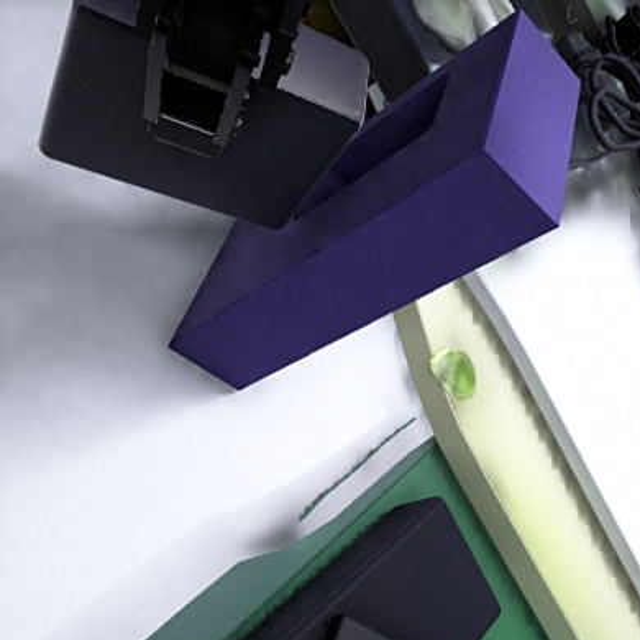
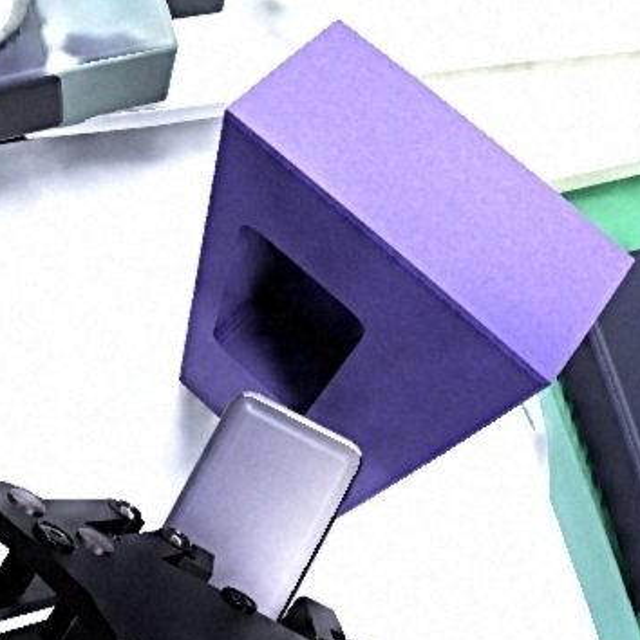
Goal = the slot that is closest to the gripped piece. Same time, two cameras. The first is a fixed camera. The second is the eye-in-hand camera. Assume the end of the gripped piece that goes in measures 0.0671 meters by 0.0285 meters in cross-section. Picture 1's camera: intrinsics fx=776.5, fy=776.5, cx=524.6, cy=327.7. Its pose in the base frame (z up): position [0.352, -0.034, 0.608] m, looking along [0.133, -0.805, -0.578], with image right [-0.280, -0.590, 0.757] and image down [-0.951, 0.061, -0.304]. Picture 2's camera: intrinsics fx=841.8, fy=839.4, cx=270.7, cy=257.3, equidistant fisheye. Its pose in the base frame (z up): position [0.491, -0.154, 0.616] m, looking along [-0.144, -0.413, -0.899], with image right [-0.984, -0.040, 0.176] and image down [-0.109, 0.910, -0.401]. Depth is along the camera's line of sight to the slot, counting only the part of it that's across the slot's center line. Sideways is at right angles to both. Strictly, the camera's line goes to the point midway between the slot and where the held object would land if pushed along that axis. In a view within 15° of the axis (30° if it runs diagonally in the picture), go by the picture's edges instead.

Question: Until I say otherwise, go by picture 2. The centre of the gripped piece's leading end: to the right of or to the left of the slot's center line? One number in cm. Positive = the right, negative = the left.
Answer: 1.63

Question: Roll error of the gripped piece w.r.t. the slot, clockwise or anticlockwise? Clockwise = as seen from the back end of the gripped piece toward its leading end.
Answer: Clockwise

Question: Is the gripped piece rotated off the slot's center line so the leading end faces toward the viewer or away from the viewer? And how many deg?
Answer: 13° toward

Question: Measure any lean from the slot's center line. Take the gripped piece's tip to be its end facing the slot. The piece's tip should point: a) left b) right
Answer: b

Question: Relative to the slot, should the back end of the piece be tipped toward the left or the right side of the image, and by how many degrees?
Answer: Toward the left side, 16 degrees
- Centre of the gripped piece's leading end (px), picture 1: [324, 151]
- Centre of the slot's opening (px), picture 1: [368, 149]
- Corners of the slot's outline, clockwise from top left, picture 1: [317, 166], [452, 68], [431, 128], [289, 225]
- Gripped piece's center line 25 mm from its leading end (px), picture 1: [245, 120]
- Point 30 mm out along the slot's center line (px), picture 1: [298, 85]
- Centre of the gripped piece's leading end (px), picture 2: [292, 421]
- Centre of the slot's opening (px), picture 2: [276, 334]
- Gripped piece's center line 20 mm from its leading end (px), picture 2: [250, 499]
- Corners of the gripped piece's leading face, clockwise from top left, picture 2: [245, 384], [368, 448], [325, 446], [237, 400]
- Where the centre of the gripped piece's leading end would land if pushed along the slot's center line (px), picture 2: [330, 380]
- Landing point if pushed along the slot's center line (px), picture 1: [356, 179]
